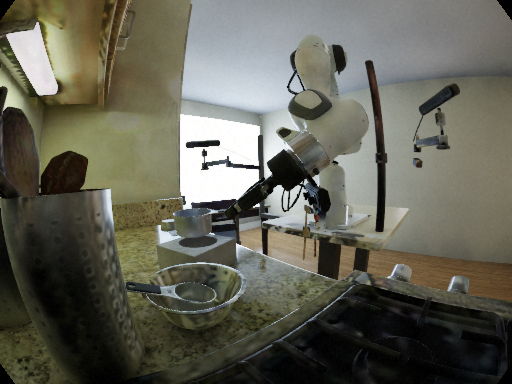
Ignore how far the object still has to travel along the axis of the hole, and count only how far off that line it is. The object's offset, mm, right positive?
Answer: -6 mm
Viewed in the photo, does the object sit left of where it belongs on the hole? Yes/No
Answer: Yes
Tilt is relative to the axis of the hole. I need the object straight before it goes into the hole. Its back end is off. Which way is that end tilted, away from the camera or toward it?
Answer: Toward the camera.
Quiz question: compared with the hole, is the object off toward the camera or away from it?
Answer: Away from it
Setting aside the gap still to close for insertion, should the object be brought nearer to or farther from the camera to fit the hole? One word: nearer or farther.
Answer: nearer
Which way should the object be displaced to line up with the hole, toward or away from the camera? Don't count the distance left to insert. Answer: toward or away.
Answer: toward
